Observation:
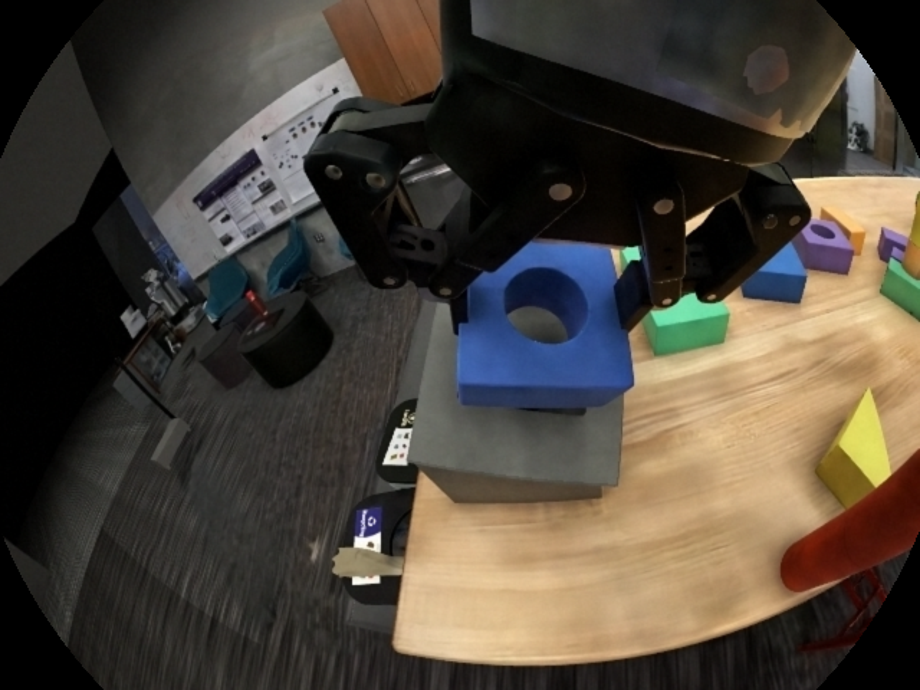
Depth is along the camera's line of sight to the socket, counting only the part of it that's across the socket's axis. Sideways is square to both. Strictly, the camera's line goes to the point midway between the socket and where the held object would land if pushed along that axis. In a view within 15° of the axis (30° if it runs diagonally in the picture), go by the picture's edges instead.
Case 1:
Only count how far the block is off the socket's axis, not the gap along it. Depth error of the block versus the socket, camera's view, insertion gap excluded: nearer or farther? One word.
nearer
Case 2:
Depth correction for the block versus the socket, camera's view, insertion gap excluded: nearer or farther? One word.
farther
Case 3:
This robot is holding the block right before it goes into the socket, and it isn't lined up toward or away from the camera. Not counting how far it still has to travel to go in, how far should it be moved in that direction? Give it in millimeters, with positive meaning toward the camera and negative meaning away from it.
-4.9 mm
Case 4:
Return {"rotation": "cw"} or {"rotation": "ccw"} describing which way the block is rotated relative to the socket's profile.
{"rotation": "ccw"}
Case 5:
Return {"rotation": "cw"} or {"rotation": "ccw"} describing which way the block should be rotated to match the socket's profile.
{"rotation": "cw"}
